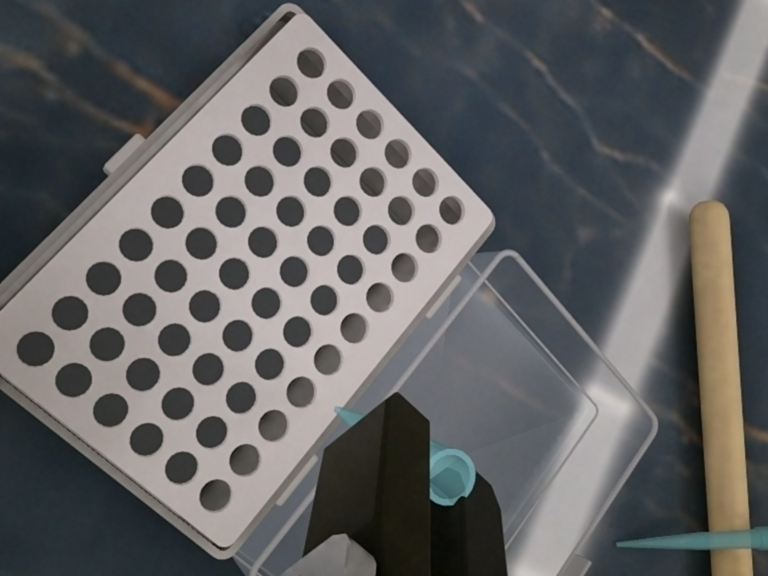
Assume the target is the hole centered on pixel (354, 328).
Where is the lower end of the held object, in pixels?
(336, 409)
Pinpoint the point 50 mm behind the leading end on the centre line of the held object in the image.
(409, 451)
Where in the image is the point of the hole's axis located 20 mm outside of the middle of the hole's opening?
(385, 329)
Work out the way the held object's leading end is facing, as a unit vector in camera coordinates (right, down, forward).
[-0.32, -0.02, 0.95]
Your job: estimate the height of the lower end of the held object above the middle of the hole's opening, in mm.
4.8 mm
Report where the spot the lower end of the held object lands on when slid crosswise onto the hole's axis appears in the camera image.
(361, 328)
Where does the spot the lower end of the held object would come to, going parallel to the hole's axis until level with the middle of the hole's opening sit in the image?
(330, 407)
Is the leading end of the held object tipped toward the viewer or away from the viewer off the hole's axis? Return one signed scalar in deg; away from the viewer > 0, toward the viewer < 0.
3
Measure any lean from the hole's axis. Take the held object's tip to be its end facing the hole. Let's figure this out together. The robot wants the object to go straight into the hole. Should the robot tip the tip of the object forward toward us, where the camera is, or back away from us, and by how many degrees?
Forward toward us, 3 degrees.
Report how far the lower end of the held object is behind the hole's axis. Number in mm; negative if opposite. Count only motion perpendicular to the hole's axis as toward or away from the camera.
-2.8
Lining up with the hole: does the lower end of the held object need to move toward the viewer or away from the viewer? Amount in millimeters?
Away, 2.8 mm
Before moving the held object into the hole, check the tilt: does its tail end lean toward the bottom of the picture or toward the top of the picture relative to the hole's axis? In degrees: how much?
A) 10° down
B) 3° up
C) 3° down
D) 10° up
C
